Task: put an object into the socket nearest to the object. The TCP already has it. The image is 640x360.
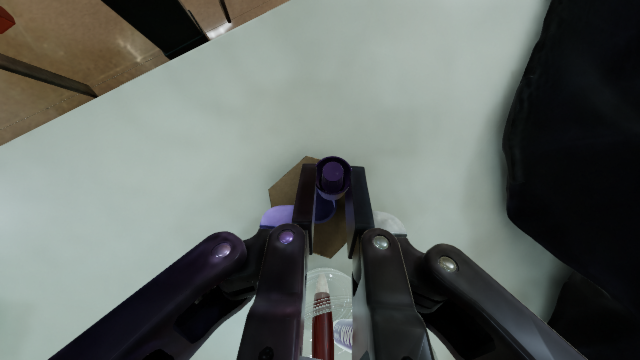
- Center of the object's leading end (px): (331, 186)
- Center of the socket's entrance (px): (317, 203)
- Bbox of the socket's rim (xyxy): [300, 187, 334, 221]
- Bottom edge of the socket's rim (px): (317, 221)
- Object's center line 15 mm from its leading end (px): (332, 179)
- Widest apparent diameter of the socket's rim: 34 px
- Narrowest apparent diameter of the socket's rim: 34 px
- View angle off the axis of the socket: 9°
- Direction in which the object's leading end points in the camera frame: [0.04, 0.27, 0.96]
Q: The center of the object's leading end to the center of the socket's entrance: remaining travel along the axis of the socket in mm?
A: Unclear from nearly end-on: probably 0 to 10 mm. A look from the side would settle it.
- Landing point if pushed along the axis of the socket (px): (331, 187)
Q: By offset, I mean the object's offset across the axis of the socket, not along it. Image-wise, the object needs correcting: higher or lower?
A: Lower
